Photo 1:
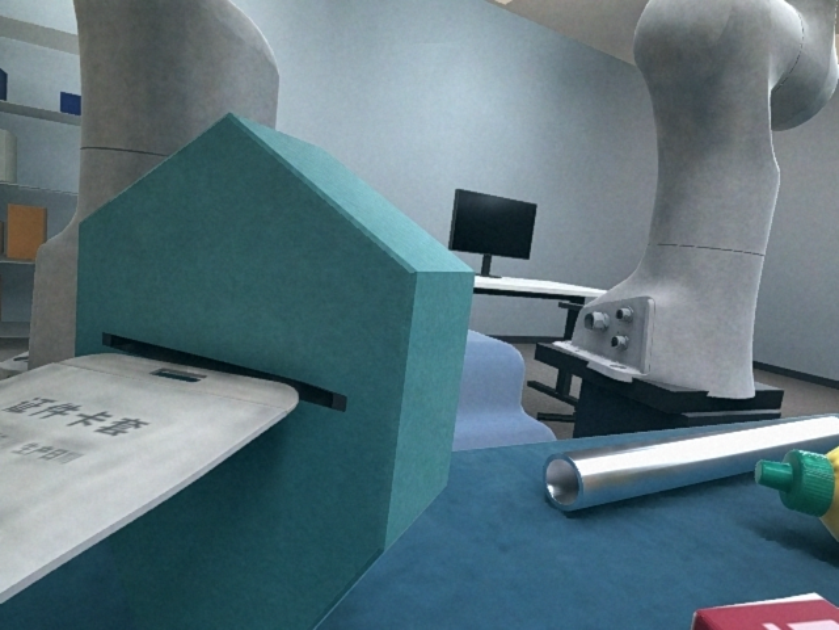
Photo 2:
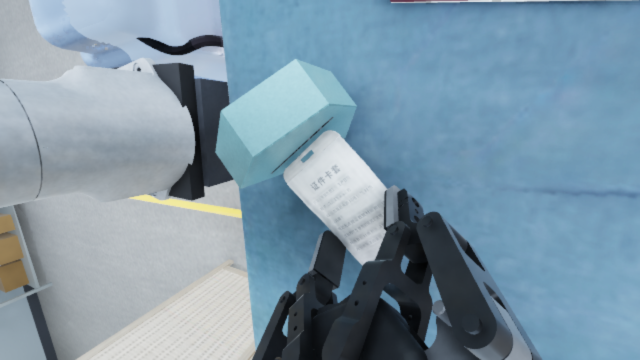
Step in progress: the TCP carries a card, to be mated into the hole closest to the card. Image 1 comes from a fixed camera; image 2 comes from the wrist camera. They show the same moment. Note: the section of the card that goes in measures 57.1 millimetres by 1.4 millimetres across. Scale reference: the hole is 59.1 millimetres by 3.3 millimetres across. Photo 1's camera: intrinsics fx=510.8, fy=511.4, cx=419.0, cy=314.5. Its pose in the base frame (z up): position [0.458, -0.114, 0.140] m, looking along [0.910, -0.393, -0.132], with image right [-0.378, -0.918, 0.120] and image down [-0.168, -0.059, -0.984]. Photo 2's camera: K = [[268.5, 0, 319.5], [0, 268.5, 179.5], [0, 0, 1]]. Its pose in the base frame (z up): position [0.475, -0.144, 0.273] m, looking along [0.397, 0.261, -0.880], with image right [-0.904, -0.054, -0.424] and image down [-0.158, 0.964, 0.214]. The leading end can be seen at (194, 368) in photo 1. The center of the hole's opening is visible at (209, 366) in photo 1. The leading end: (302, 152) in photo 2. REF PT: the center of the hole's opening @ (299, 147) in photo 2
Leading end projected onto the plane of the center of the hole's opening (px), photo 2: (299, 147)
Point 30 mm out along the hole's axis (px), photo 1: (50, 399)
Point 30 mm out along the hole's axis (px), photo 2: (325, 182)
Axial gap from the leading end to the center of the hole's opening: 3.8 mm
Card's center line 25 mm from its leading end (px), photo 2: (327, 178)
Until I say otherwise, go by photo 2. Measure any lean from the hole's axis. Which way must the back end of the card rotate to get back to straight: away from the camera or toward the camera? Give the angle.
Toward the camera, 8°
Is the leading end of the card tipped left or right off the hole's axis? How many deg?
7 degrees left
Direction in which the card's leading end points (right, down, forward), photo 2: [-0.67, -0.74, -0.06]
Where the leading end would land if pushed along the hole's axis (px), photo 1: (209, 365)
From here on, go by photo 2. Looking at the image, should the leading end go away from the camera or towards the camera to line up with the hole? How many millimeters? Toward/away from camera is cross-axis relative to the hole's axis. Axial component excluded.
0.2 mm away
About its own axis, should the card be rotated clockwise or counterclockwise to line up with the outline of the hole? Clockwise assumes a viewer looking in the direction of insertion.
Clockwise
